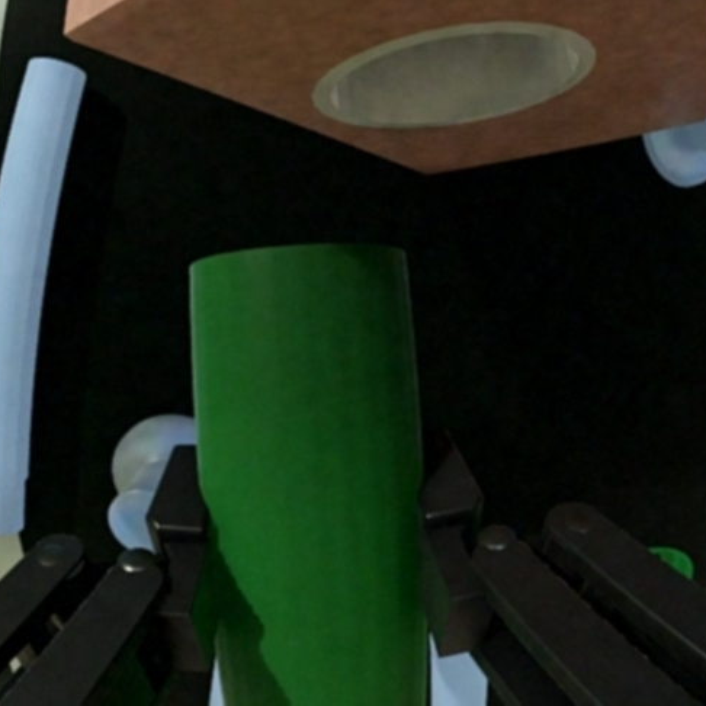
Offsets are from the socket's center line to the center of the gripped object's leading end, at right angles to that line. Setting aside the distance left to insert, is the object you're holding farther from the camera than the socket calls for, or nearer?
Farther
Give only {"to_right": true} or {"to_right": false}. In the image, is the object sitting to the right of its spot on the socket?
{"to_right": false}
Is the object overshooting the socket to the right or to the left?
left
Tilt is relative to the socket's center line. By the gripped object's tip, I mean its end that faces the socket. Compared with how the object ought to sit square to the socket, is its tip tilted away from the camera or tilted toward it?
Away from the camera
